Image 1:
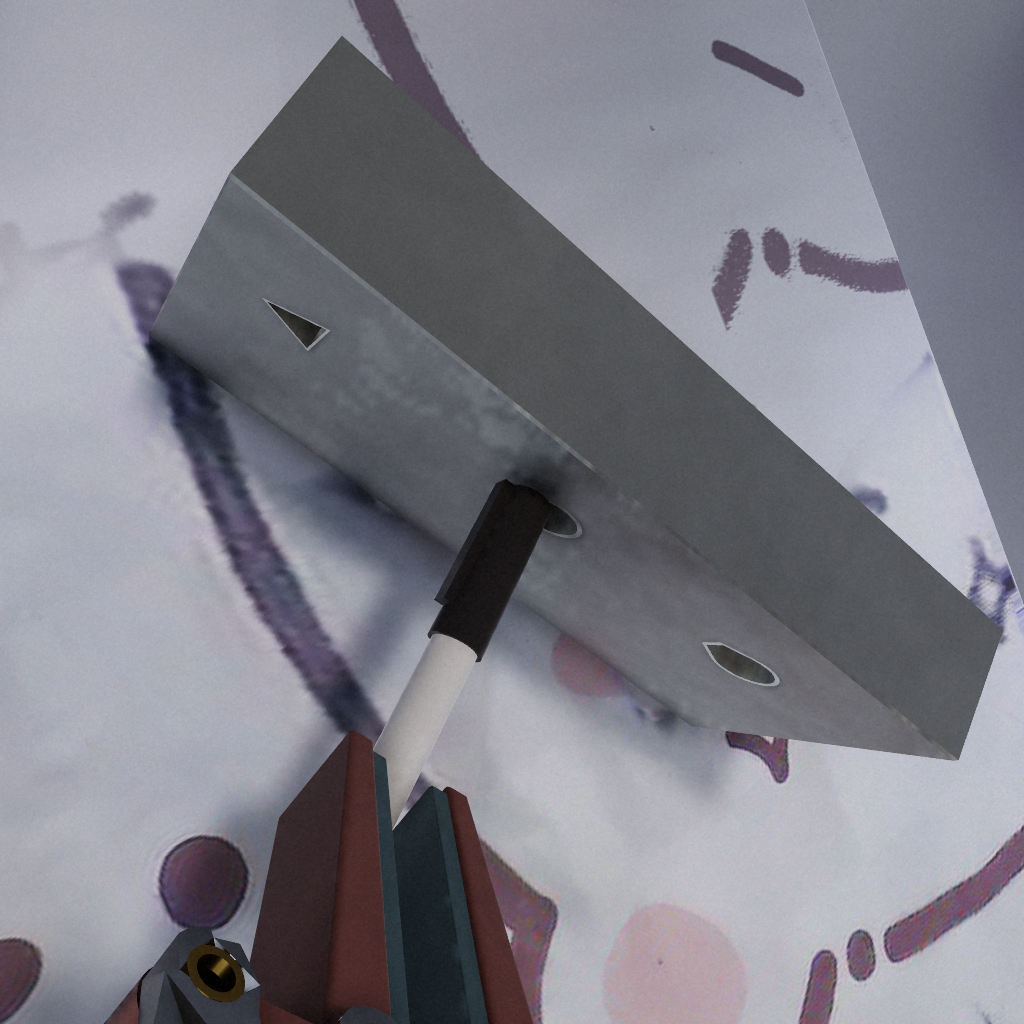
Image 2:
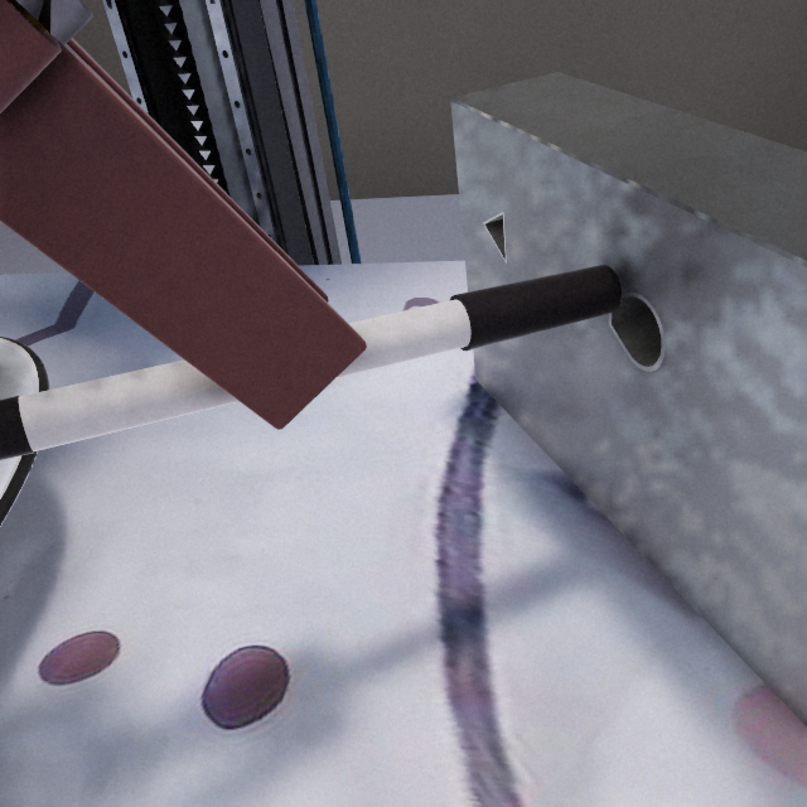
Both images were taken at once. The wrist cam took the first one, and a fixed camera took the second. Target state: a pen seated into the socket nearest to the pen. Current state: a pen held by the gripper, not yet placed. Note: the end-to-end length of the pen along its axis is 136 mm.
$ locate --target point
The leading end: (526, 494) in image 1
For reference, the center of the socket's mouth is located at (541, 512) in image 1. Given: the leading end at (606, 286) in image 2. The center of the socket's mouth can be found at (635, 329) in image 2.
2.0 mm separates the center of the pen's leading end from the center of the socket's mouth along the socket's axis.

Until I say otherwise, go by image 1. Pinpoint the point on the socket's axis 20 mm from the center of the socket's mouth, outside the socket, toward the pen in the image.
(495, 593)
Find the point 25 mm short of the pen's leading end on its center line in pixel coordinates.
(471, 602)
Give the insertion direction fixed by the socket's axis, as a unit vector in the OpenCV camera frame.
[0.47, -0.81, 0.35]
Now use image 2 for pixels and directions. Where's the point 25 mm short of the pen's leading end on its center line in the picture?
(499, 311)
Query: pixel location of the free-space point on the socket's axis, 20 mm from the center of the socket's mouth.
(549, 358)
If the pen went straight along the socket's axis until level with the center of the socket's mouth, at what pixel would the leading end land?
(615, 283)
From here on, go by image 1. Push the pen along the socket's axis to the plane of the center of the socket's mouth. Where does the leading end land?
(531, 486)
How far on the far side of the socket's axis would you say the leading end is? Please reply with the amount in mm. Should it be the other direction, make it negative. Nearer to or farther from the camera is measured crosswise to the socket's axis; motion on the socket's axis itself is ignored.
-9
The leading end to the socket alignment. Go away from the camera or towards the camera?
Away
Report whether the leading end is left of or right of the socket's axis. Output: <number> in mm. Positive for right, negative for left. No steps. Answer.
-4
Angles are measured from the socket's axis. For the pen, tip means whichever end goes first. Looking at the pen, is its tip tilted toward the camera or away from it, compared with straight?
away
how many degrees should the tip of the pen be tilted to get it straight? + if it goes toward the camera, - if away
+5°
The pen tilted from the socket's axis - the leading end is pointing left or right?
Left
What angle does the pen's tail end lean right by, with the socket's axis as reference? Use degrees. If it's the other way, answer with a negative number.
3
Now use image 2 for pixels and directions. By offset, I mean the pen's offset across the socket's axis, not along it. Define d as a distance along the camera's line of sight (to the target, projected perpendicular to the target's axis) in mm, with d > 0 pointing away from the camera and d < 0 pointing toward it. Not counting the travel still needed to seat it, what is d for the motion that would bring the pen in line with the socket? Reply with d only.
-2
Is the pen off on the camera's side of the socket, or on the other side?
the other side
